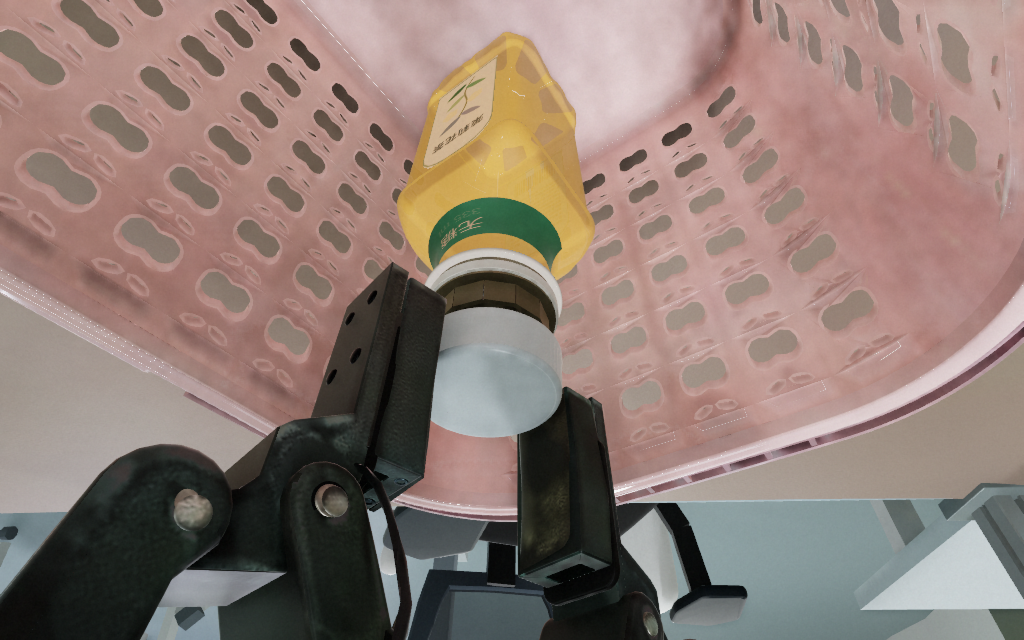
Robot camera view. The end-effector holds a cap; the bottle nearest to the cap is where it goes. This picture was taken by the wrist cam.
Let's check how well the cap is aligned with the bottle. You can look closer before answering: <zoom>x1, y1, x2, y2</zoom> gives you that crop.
<zoom>410, 230, 610, 430</zoom>
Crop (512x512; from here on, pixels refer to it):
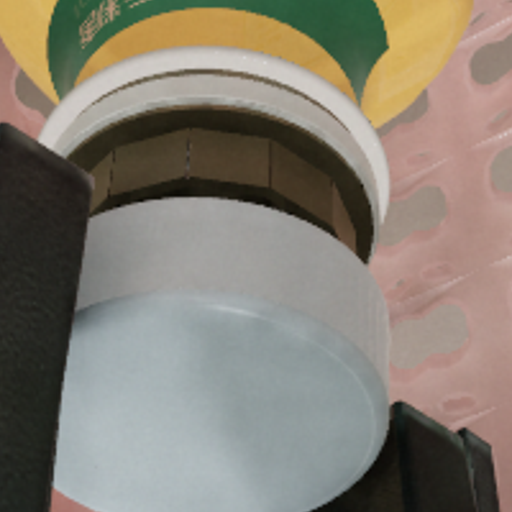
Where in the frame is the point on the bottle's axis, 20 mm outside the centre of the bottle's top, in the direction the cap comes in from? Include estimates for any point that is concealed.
(197, 435)
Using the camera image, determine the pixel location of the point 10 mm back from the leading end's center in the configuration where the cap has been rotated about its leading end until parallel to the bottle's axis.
(197, 406)
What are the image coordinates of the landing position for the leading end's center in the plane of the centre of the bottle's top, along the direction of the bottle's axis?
(205, 268)
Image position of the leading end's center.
(201, 330)
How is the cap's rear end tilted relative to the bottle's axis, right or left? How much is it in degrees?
0°
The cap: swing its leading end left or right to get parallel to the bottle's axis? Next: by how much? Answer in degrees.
0°
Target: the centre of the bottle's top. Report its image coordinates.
(205, 287)
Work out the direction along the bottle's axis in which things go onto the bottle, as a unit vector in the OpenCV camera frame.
[0.01, -0.71, 0.71]
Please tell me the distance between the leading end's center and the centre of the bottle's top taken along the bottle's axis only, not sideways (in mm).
9 mm
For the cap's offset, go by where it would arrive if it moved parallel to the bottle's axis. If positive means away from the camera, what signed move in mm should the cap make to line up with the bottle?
+3 mm
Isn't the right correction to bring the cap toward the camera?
No
